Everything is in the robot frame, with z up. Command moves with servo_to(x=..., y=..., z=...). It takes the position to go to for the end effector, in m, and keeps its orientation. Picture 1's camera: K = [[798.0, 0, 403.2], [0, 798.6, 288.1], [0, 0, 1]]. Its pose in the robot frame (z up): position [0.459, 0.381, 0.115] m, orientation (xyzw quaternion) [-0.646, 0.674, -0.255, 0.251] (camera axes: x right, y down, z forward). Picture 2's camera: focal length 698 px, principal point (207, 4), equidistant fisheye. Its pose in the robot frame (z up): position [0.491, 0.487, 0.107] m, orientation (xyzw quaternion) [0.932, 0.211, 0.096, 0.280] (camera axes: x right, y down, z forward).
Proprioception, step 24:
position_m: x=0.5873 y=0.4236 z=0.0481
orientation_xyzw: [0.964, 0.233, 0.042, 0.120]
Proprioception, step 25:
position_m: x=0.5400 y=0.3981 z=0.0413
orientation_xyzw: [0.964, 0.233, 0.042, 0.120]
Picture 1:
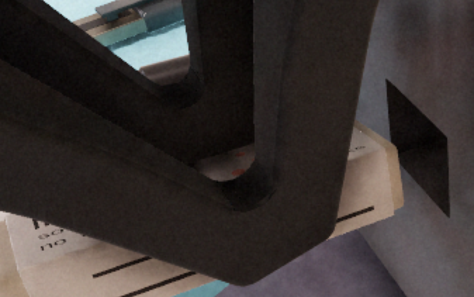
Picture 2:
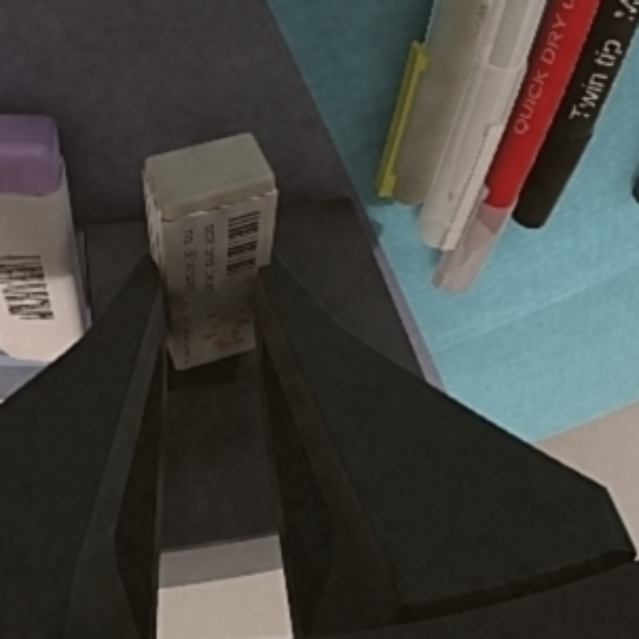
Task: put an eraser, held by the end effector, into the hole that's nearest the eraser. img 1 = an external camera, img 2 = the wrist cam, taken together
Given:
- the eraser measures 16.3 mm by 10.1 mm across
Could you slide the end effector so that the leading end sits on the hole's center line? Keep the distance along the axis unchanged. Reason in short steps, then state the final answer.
Now at x=0.5400 y=0.3981 z=0.0413
Move by x=-0.0003 y=-0.0001 z=0.0001
x: 0.5400 - 0.0003 = 0.5397
y: 0.3981 - 0.0001 = 0.3980
z: 0.0413 + 0.0001 = 0.0414
Answer: servo_to(x=0.5397, y=0.3980, z=0.0414)

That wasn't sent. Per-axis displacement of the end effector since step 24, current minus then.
x=-0.0473 y=-0.0255 z=-0.0068
